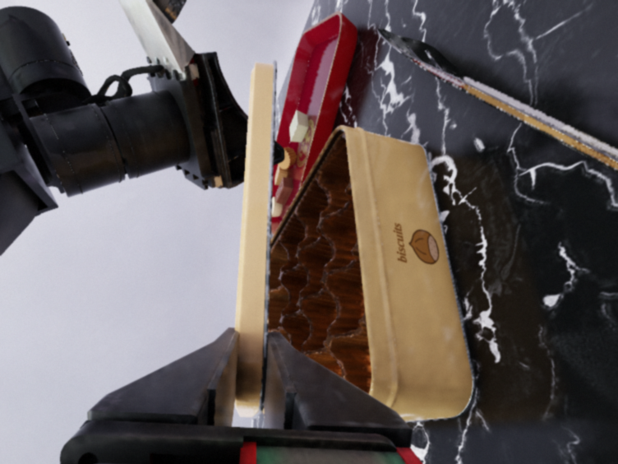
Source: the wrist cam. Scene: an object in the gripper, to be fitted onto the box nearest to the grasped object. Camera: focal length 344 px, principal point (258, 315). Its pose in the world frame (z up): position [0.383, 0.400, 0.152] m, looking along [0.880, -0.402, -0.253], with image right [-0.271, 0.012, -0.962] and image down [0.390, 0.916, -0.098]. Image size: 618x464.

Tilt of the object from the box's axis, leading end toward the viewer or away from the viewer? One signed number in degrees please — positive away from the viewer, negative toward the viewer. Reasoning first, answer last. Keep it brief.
If it were straight, the object would be seen about 75° from end-on
It's seen about 88° from end-on
Its back end leans 88 - 75 = 13° away from the viewer, so its leading end points toward the viewer
Final answer: -13
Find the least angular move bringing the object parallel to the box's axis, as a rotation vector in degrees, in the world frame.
[-3, -13, 0]
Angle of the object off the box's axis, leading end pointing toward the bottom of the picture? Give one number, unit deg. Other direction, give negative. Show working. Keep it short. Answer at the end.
Leading end at (262, 277)
10 mm back along its center line: (248, 276)
If it were straight, that would be at (248, 275)
The difference has a component of 1.0 px toward the bottom of the picture
At about 1.46 px/mm, that's 1.0 / 1.46 = 0.7 mm
Its back end leans asin(0.7 / 10) = 4° that way, so its leading end points toward the top of the picture
Final answer: -4
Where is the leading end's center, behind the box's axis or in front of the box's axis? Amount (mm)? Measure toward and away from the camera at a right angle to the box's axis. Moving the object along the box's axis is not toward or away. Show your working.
Leading end at (262, 277), box at (295, 298)
Gap along the axis ≈ 33.2 mm
Pushed straight on, it lands at (307, 283)
Its miss has a component of 9.1 px toward the viewer
Scale that way ≈ 0.49 px/mm
Offset = 9.1 / 0.49 = 18.6 mm
Final answer: 18.6 mm in front
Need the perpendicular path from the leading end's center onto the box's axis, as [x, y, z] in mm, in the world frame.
[22.3, 1.4, 0.0]
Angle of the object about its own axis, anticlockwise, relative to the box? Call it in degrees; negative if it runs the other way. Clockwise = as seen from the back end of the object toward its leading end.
-3
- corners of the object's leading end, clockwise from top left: (279, 33), (265, 415), (253, 420), (261, 230)
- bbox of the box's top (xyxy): [262, 108, 379, 427]
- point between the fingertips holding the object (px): (250, 363)
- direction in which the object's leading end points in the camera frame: [1.00, 0.05, 0.02]
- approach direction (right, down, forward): [0.96, 0.10, 0.25]
